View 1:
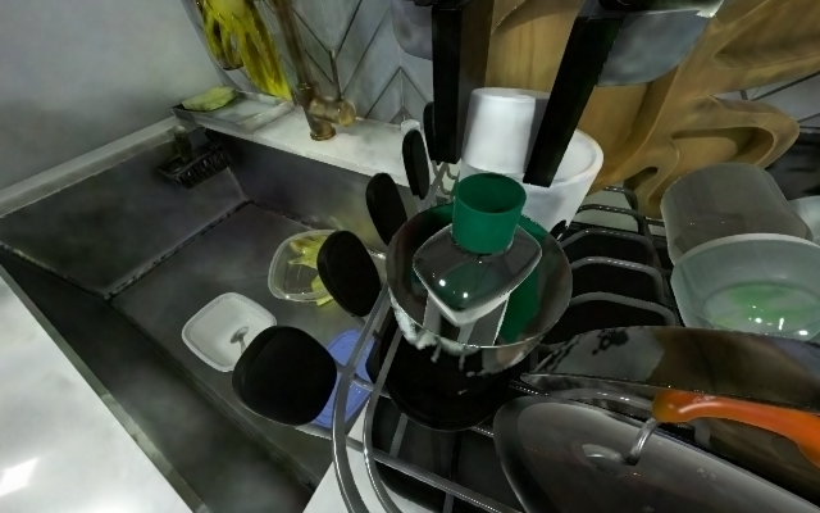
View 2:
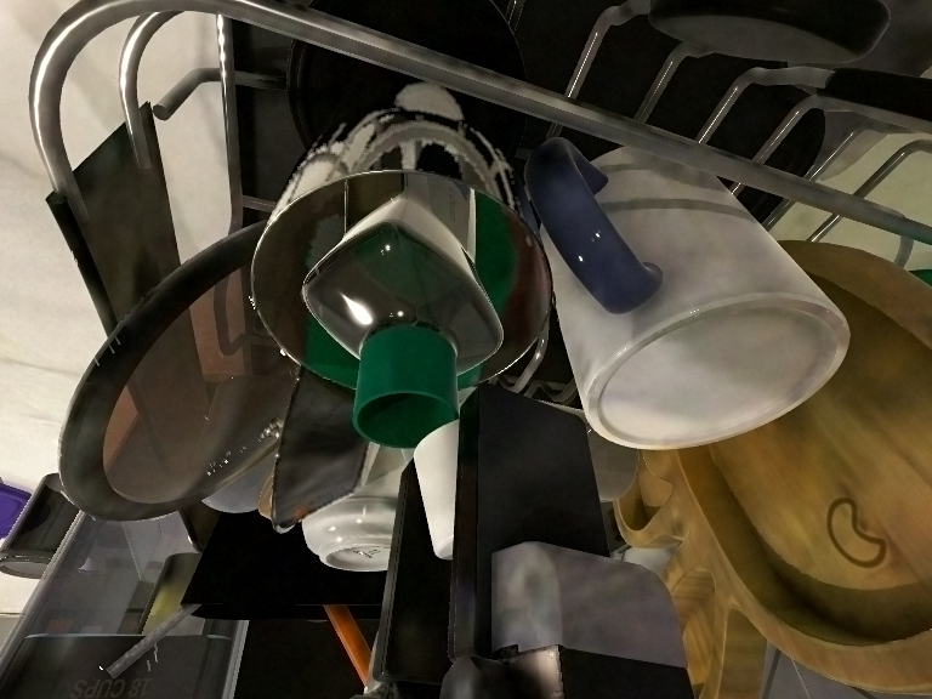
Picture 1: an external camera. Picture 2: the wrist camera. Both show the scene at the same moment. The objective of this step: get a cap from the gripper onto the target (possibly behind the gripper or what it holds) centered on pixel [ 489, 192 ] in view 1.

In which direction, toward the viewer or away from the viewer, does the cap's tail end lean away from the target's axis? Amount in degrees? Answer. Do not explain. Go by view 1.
13° away
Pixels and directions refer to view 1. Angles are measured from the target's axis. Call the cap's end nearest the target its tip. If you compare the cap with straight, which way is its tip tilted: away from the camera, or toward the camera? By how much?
Toward the camera, 13 degrees
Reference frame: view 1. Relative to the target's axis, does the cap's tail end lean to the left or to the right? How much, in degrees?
1° right
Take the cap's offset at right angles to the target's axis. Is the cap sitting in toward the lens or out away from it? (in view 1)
out
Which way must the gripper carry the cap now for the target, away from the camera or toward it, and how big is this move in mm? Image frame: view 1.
Toward the camera, 13 mm.
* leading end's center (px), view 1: (497,160)
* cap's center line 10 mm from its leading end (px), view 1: (506,125)
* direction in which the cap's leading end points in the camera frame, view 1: [-0.04, 0.78, 0.62]
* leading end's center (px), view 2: (472,442)
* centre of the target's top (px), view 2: (406,422)
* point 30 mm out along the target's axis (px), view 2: (399,599)
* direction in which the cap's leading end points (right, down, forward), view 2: [-0.26, -0.78, 0.57]
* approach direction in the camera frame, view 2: [-0.06, -0.75, 0.66]
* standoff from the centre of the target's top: 3 mm
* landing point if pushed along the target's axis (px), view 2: (471,430)
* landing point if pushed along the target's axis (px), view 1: (496,168)
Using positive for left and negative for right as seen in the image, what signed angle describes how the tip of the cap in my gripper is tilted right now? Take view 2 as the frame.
12°
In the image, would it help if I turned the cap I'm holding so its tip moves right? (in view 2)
Yes
